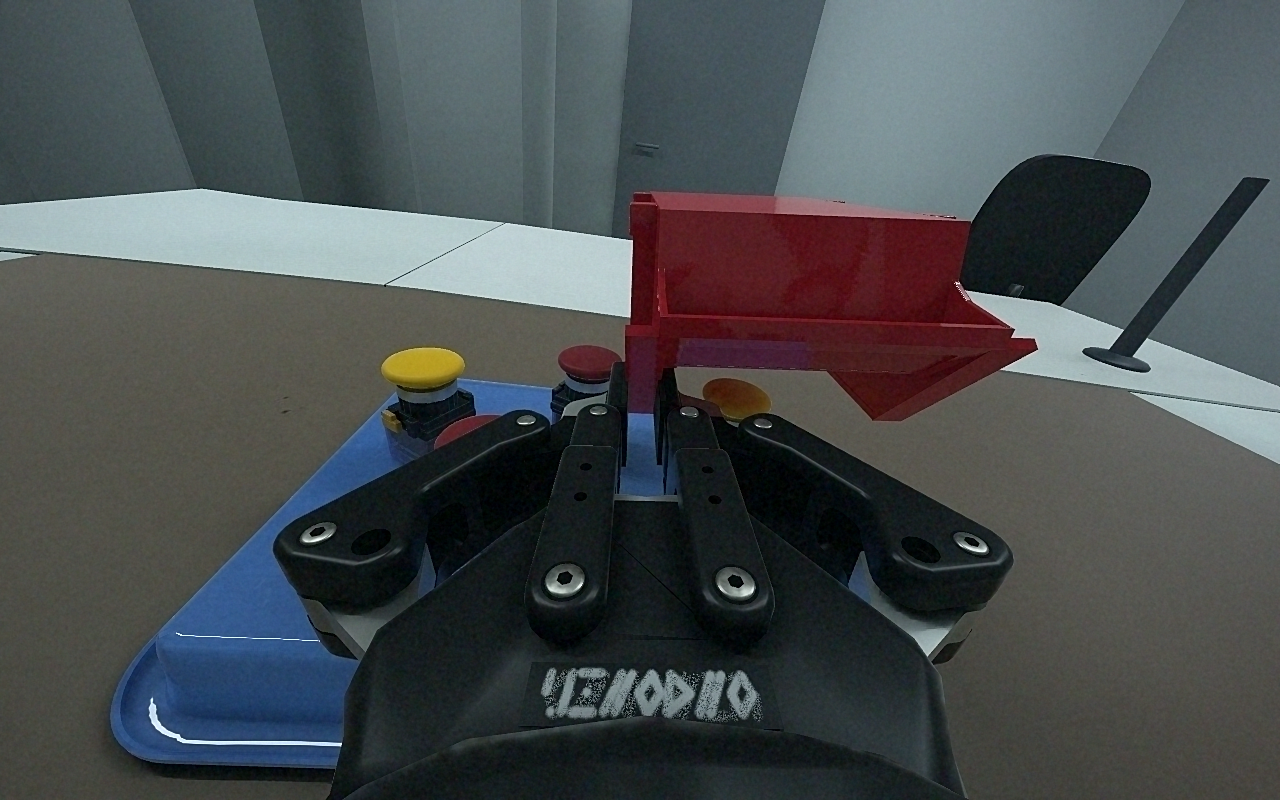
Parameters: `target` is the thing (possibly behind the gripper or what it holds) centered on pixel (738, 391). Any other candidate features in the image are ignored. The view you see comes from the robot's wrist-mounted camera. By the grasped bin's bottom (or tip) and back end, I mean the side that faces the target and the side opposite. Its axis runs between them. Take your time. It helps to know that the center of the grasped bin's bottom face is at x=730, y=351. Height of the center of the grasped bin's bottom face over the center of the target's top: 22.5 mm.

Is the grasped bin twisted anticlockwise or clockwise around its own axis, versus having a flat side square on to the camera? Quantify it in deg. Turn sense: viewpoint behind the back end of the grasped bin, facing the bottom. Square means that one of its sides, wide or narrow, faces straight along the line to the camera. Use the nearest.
14° anticlockwise
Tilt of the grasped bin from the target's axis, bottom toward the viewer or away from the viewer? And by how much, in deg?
0°
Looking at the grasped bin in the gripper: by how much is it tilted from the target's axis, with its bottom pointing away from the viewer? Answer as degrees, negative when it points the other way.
0
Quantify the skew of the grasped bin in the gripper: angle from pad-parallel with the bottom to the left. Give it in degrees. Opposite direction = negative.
0
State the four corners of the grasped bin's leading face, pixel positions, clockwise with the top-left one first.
x=631, y=310, x=790, y=316, x=902, y=423, x=625, y=414
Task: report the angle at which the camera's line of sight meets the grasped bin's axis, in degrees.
69
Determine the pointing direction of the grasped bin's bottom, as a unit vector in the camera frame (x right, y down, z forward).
[-0.04, 0.88, 0.48]
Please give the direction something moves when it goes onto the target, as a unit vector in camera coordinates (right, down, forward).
[-0.13, 0.85, 0.51]
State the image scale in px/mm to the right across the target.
1.8
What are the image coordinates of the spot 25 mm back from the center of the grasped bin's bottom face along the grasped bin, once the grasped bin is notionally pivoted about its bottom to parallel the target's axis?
x=742, y=308
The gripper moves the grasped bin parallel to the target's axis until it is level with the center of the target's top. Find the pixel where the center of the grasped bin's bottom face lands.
x=721, y=387
